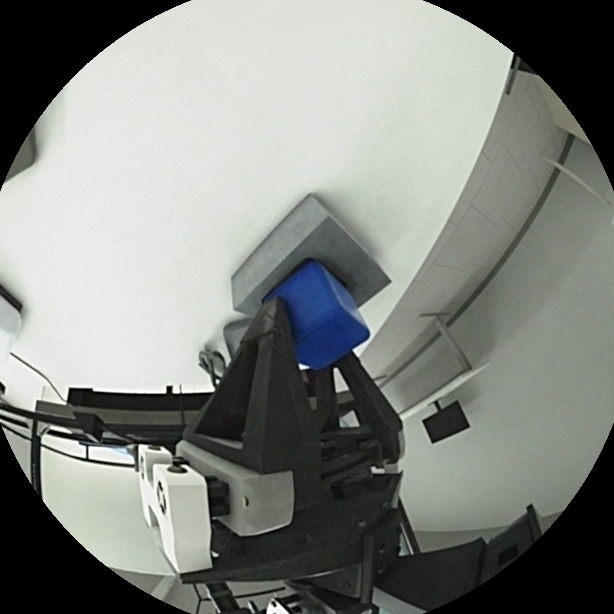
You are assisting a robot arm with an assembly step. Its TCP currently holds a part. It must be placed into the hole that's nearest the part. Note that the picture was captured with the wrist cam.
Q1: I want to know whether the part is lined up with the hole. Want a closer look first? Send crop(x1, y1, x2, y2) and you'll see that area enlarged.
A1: crop(190, 210, 370, 390)
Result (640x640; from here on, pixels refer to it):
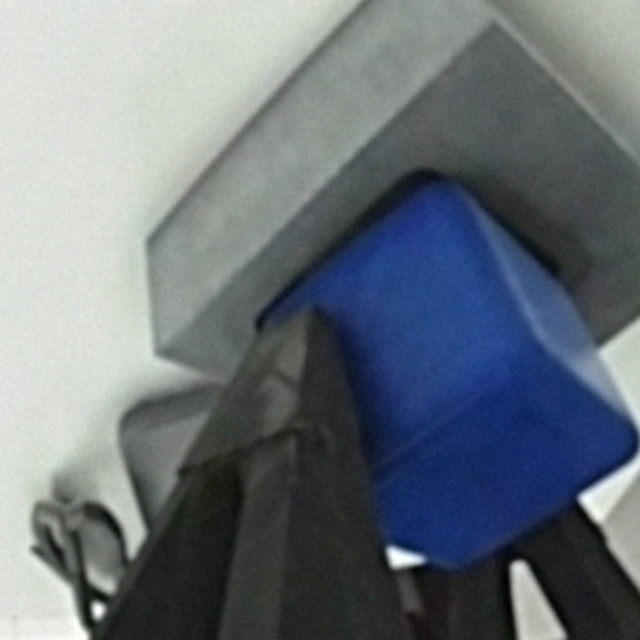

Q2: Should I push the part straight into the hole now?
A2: Not yet. Roll the part 6° counterclockwise, as seen from its rear end. Then guide it straight in.

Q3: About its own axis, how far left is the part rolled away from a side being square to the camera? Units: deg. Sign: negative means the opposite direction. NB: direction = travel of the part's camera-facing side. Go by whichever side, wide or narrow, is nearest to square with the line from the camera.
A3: 23

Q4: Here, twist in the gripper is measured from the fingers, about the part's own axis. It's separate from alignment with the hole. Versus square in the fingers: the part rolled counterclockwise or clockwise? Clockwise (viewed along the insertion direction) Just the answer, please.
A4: Clockwise
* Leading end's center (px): [414, 299]
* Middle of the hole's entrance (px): [413, 297]
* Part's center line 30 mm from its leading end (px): [469, 439]
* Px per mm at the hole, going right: 5.8
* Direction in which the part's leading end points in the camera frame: [-0.27, -0.73, 0.63]
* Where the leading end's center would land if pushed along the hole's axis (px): [413, 296]
